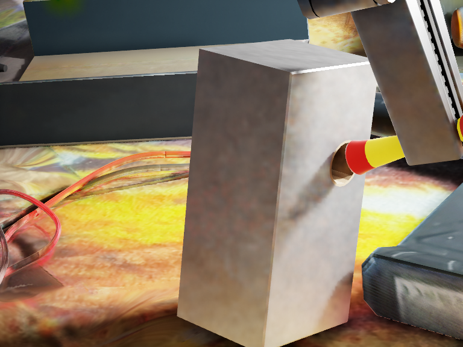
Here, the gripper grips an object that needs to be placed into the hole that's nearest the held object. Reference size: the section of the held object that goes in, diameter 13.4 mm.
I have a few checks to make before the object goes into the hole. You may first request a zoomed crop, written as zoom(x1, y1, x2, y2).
zoom(280, 80, 400, 200)
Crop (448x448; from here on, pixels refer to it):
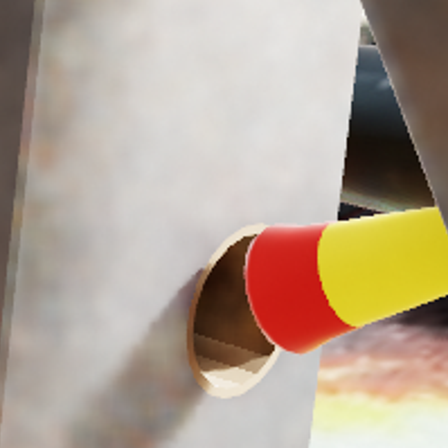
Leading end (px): (273, 293)
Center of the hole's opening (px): (242, 311)
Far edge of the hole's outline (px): (286, 324)
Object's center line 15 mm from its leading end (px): (397, 261)
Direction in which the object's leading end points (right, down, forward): [-0.77, 0.21, 0.60]
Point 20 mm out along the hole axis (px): (400, 359)
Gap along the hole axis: 5 mm
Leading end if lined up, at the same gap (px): (277, 321)
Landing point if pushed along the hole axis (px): (238, 283)
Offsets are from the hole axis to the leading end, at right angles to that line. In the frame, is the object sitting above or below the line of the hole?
Above
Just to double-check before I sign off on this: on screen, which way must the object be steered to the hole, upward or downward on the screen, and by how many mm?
Downward, 3 mm
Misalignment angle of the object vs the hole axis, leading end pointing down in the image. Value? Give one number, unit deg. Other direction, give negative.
27
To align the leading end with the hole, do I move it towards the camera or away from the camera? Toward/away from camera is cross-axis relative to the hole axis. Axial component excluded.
Away
